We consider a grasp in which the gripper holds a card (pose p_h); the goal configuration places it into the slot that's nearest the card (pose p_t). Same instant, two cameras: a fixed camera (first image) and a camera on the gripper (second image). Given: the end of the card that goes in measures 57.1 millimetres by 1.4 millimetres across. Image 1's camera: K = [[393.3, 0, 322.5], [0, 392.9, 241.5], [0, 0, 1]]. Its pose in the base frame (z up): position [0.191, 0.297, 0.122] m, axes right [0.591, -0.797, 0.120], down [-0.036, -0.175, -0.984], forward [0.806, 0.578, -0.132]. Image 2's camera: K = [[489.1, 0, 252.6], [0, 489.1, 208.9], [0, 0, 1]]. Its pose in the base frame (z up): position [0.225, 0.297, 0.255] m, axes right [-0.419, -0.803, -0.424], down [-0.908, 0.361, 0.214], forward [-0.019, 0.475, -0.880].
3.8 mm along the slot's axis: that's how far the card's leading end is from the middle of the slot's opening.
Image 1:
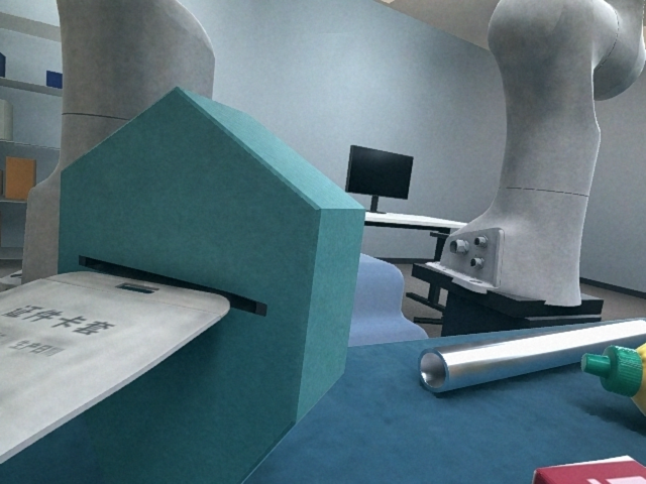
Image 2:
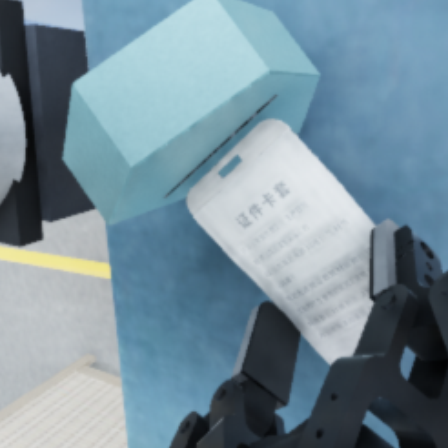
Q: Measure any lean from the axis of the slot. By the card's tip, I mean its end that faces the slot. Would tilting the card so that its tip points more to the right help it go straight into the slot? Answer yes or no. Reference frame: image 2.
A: yes
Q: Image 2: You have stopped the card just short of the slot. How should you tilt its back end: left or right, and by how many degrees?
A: Left, 7°
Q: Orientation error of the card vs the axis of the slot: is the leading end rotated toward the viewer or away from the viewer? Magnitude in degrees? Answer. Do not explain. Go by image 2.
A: toward, 8 degrees
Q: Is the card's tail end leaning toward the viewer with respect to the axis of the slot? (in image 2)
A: no
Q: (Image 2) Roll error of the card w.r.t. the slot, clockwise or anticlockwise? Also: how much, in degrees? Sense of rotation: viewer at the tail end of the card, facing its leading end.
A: anticlockwise, 4 degrees
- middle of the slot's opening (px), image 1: (161, 281)
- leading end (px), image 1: (149, 283)
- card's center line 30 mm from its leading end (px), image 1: (22, 340)
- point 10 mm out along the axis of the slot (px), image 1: (128, 288)
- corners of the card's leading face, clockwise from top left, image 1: (83, 270), (228, 294), (228, 298), (84, 273)
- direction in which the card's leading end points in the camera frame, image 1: [0.39, -0.26, 0.88]
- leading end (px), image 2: (221, 158)
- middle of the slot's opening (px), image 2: (216, 150)
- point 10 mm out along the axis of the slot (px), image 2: (231, 171)
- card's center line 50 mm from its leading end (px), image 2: (310, 255)
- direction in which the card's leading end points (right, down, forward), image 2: [-0.67, -0.74, -0.06]
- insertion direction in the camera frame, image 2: [-0.58, -0.81, 0.08]
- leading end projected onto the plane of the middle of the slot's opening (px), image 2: (215, 150)
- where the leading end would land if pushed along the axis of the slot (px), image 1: (161, 280)
